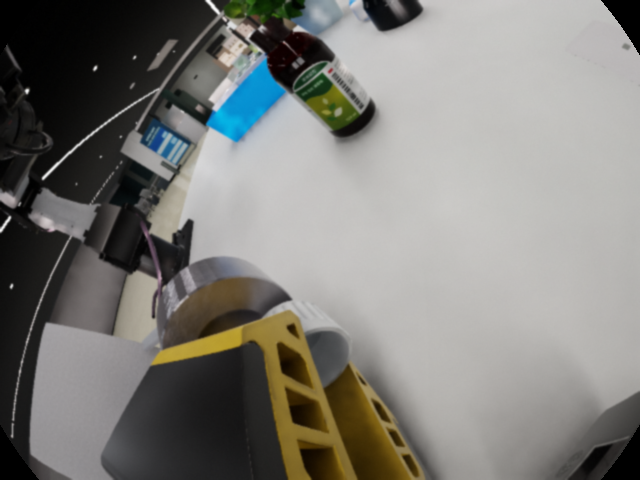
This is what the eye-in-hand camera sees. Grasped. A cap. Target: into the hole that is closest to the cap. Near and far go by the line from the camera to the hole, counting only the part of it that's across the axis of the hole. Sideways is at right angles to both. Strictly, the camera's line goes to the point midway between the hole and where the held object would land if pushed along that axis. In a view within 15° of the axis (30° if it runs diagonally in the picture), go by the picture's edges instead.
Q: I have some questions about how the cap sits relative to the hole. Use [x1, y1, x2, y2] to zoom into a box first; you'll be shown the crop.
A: [80, 190, 370, 480]
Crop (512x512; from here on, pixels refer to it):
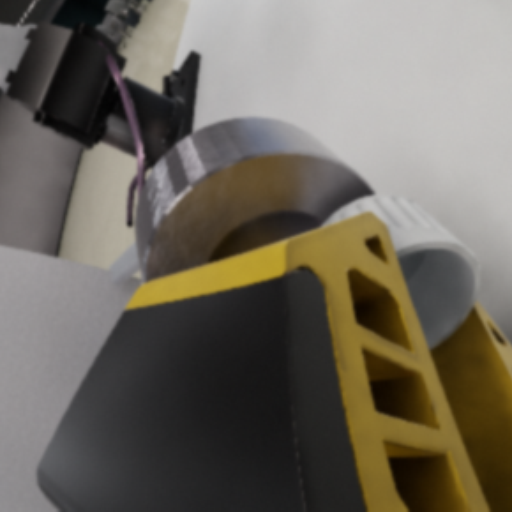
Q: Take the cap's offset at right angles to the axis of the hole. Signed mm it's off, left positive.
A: -19.2 mm
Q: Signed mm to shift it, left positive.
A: 19.2 mm
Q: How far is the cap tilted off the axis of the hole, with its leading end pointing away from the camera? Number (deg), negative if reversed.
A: 5
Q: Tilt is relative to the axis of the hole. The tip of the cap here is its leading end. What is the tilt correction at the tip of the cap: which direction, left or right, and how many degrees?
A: Left, 7°
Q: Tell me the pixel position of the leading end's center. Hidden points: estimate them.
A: (371, 250)
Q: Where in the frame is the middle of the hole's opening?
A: (276, 274)
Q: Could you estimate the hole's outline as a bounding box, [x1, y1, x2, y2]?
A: [204, 210, 340, 328]
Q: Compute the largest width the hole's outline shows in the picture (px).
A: 143
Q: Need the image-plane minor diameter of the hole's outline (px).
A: 111
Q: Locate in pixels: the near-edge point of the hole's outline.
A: (235, 227)
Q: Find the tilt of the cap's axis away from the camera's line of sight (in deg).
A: 41
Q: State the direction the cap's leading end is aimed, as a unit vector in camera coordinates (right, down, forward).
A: [-0.47, -0.25, 0.85]
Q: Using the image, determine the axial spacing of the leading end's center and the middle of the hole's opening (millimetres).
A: 4.1
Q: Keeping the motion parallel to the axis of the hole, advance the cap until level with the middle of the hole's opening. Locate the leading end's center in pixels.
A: (361, 241)
